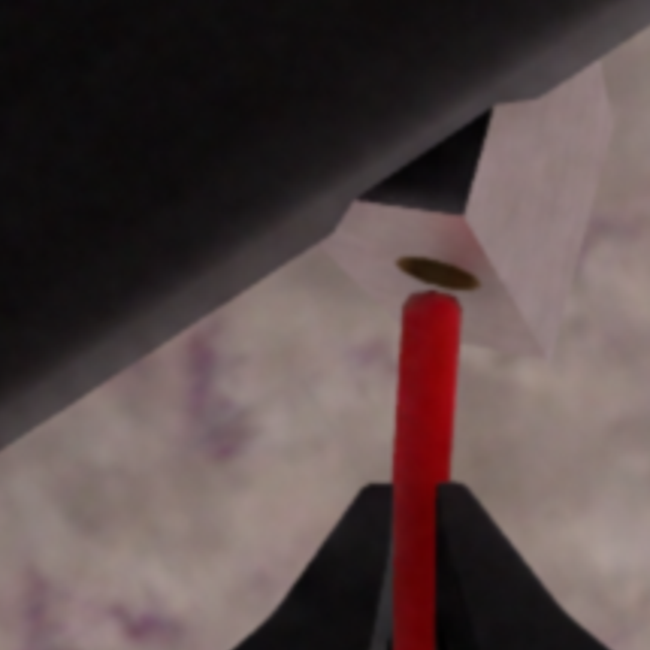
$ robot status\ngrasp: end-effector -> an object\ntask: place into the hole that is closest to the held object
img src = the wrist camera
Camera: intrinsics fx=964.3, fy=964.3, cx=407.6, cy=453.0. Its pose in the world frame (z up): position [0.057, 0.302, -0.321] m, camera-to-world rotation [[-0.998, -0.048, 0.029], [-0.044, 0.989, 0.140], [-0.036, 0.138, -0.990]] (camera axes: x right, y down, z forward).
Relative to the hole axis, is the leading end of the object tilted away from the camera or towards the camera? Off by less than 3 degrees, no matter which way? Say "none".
Towards
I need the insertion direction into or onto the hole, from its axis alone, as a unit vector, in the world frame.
[-0.22, -0.94, -0.24]
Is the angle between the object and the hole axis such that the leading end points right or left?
Left
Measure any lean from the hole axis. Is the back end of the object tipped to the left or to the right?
right
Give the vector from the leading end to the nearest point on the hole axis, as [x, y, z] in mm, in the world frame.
[0.2, 0.7, -2.8]
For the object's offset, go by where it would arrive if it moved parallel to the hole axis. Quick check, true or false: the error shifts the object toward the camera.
True
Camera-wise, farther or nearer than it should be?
Nearer
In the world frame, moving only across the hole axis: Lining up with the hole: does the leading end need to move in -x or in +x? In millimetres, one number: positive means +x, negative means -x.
0.2
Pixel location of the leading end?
(433, 290)
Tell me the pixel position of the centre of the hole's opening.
(438, 274)
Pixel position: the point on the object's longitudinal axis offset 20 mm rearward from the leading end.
(421, 477)
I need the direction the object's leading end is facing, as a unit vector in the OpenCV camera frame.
[0.06, -0.99, -0.15]
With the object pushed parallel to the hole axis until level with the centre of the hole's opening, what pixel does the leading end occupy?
(440, 266)
